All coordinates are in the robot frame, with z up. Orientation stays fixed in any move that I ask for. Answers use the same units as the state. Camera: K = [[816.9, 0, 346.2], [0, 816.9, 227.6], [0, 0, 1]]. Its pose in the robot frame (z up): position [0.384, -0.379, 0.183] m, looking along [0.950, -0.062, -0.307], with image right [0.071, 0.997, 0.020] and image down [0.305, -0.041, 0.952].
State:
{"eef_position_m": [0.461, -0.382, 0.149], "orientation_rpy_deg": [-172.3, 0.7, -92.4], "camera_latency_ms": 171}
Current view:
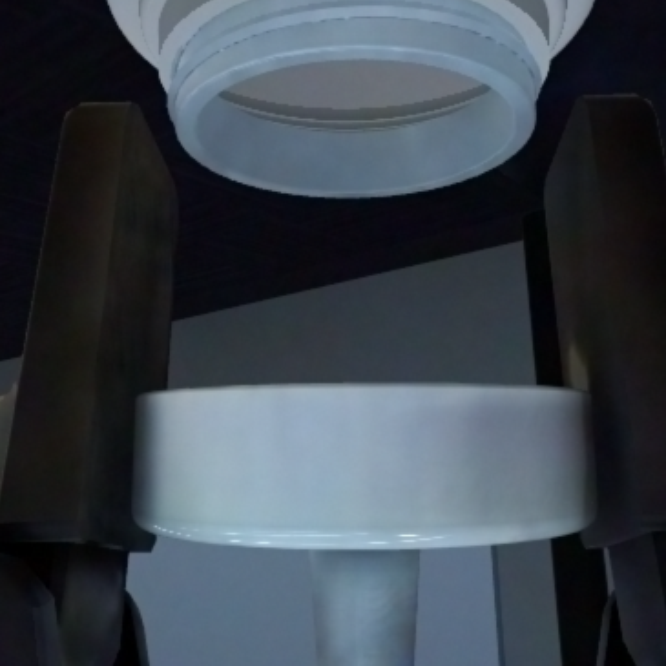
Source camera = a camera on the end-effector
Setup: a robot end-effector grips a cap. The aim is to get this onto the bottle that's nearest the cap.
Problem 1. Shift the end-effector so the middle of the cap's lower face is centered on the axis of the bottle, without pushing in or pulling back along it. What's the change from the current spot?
[-0.004, 0.000, 0.000]
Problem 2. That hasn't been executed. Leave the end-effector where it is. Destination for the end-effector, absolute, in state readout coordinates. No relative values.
[0.461, -0.382, 0.149]
